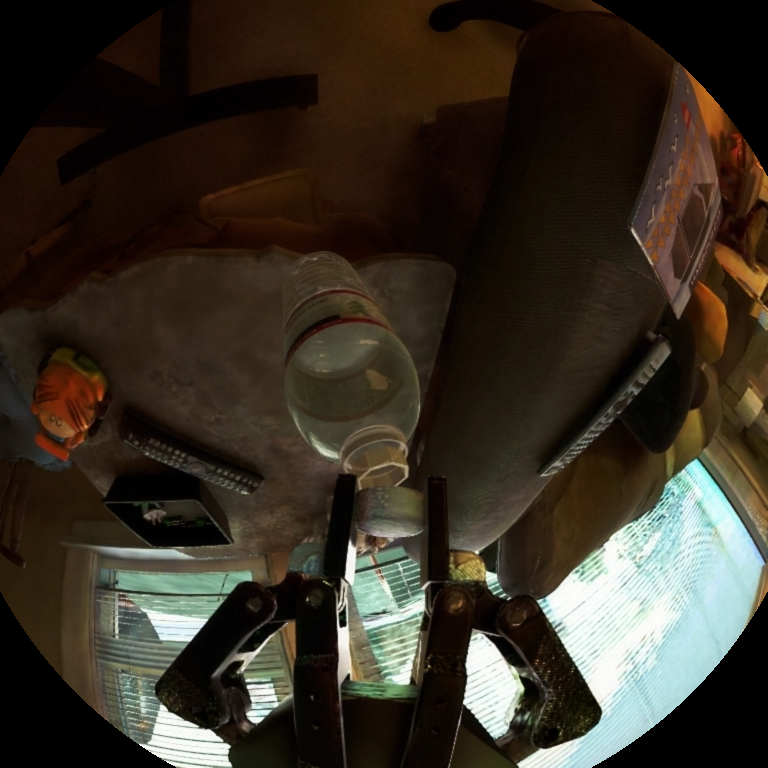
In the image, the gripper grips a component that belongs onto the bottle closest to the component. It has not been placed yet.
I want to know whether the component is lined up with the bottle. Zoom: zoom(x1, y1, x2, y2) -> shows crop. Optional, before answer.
zoom(340, 460, 460, 580)
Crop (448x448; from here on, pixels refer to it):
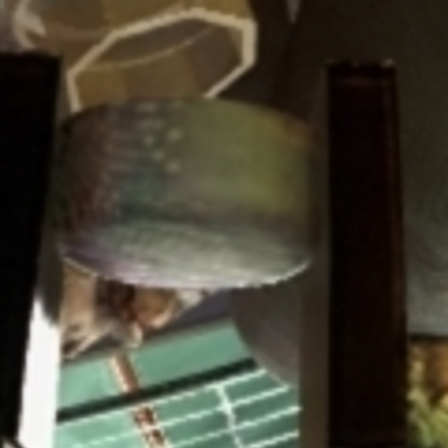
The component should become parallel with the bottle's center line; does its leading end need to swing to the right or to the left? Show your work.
Leading end at (187, 151)
10 mm back along its center line: (183, 248)
If it were straight, that would be at (220, 242)
The difference has a component of 37.3 px to the left
At about 10.83 px/mm, that's 37.3 / 10.83 = 3.4 mm
Its back end leans asin(3.4 / 10) = 20° that way, so its leading end points to the right
Answer: left
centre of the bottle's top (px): (160, 71)
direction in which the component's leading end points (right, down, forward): [0.05, -0.71, 0.70]
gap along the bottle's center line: 9.0 mm
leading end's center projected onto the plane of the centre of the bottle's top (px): (160, 75)
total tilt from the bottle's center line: 20 deg
